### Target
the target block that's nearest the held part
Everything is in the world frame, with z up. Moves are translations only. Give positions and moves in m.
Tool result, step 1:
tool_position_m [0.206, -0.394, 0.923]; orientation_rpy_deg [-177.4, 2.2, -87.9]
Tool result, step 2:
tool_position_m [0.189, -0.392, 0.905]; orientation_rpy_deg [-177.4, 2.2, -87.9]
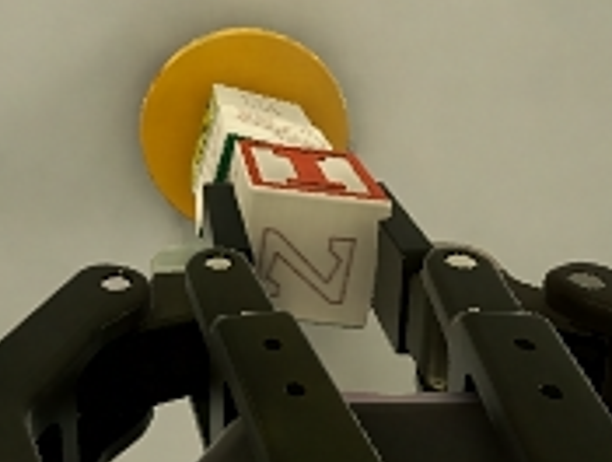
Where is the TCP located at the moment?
[0.189, -0.392, 0.905]
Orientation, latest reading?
[-177.4, 2.2, -87.9]
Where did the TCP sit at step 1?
[0.206, -0.394, 0.923]
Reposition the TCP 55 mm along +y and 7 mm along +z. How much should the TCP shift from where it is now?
[0.000, 0.055, 0.007]
